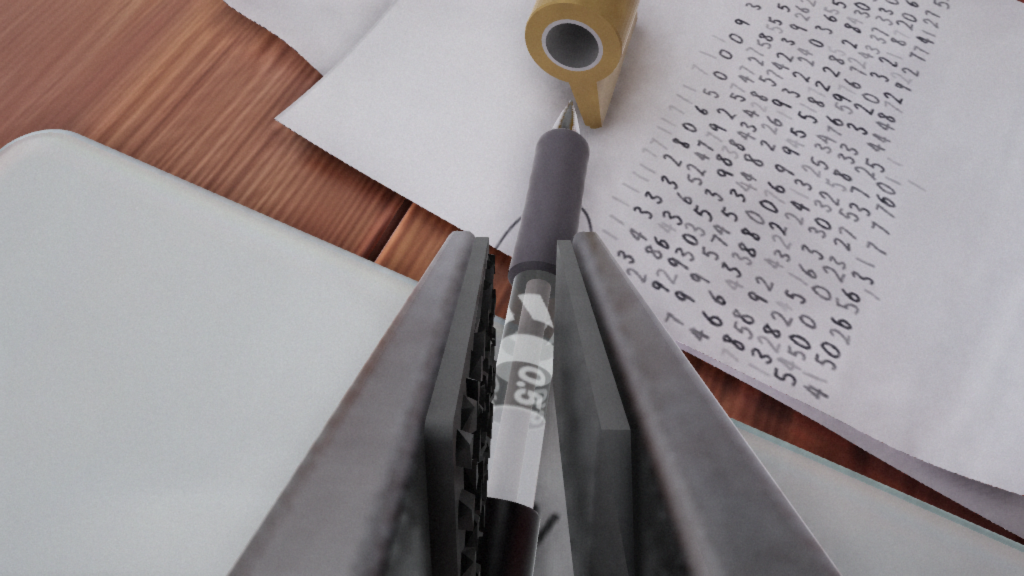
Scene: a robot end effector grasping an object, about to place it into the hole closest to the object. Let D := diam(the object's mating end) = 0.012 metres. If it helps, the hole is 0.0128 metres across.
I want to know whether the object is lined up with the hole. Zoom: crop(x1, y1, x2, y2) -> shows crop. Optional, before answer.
crop(410, 0, 680, 270)
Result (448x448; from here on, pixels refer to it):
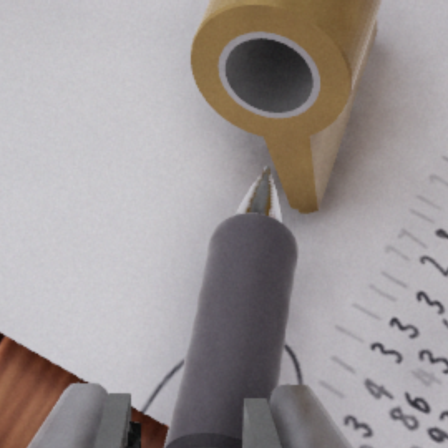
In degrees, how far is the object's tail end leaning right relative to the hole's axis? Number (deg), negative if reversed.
6
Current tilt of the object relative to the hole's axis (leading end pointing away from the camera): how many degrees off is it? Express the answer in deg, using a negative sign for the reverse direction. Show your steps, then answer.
Leading end at (267, 167)
30 mm back along its center line: (240, 320)
If it were straight, that would be at (204, 340)
The difference has a component of 26.1 px towards the camera
At about 4.07 px/mm, that's 26.1 / 4.07 = 6.4 mm
Its tail end leans asin(6.4 / 30) = 12° that way, so its leading end points away from the camera
Answer: 12
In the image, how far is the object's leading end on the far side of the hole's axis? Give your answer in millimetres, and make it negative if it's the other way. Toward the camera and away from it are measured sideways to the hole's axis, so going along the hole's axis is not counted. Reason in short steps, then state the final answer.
Leading end at (267, 167), hole at (268, 77)
Gap along the axis ≈ 9.6 mm
Pushed straight in, it lands at (285, 117)
Its miss has a component of 31.6 px away from the camera
Scale that way ≈ 5.3 px/mm
Offset = 31.6 / 5.3 = 6.0 mm
Answer: 6.0
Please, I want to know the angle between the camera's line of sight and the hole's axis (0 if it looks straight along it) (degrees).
45°
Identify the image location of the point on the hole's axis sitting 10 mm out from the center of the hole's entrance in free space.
(248, 130)
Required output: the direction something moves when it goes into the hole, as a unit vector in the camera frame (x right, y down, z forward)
[0.31, -0.88, 0.36]
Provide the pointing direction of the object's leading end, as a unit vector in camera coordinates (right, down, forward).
[0.17, -0.82, 0.55]
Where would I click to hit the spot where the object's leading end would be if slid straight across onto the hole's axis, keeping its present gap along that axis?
(249, 128)
